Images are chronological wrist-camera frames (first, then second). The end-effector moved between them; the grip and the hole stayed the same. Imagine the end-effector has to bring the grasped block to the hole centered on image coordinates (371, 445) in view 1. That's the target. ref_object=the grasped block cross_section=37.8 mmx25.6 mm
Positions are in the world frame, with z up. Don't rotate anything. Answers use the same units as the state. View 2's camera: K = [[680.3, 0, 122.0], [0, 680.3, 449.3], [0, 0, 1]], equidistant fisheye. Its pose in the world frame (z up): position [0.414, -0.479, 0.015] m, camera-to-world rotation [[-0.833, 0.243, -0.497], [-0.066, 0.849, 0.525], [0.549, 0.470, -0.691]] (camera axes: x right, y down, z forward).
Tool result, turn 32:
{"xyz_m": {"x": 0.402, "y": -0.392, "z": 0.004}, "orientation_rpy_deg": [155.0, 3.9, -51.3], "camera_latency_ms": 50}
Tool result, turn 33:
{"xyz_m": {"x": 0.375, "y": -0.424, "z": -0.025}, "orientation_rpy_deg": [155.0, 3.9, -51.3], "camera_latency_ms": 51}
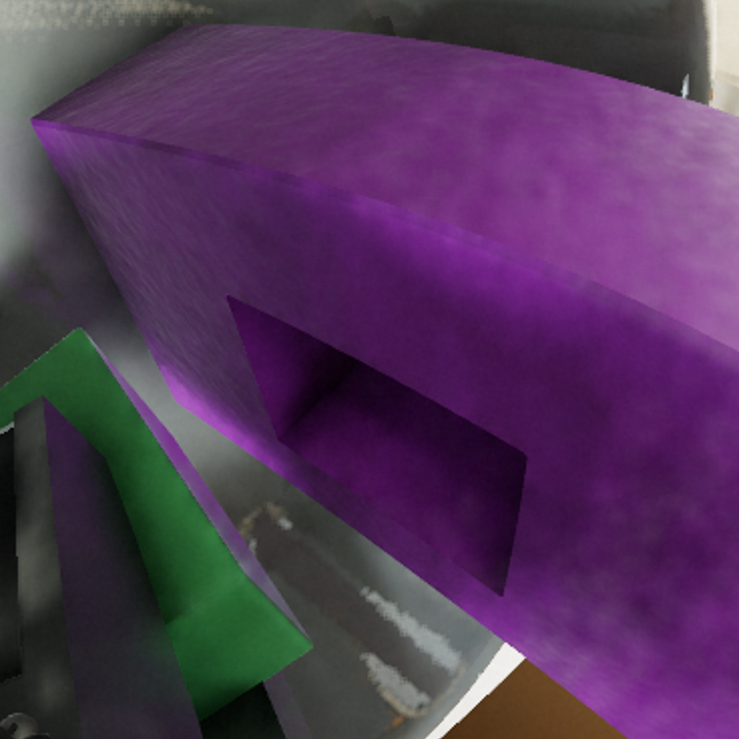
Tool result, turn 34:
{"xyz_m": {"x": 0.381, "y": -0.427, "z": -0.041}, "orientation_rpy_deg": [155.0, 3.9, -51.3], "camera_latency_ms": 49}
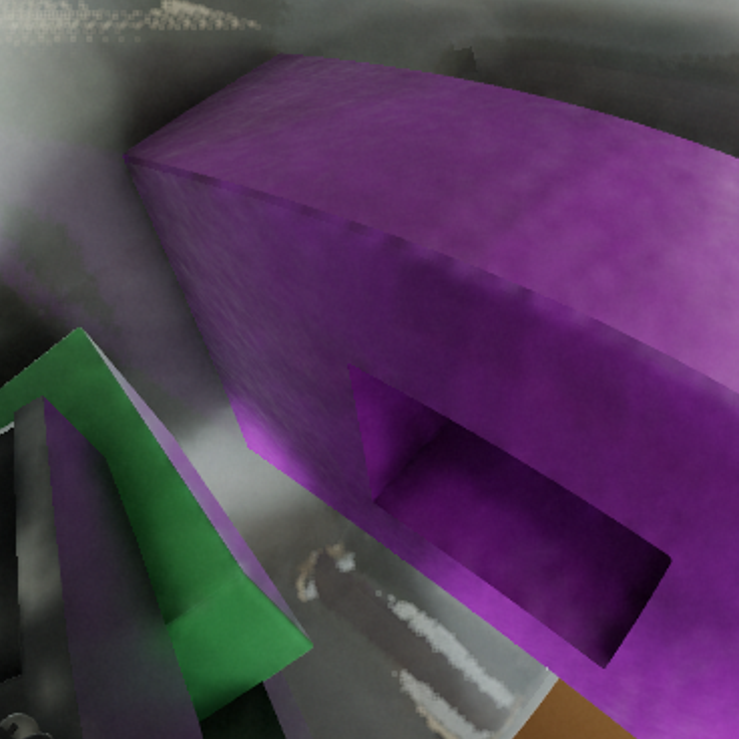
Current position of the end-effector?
{"x": 0.381, "y": -0.427, "z": -0.041}

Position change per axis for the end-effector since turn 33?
{"x": 0.006, "y": -0.003, "z": -0.016}

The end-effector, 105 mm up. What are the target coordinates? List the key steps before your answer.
Now at {"x": 0.381, "y": -0.427, "z": -0.041}
Move by {"x": 0.000, "y": 0.000, "z": 0.105}
x: 0.381 + 0.000 = 0.381
y: -0.427 + 0.000 = -0.427
z: -0.041 + 0.105 = 0.064
Answer: {"x": 0.381, "y": -0.427, "z": 0.064}
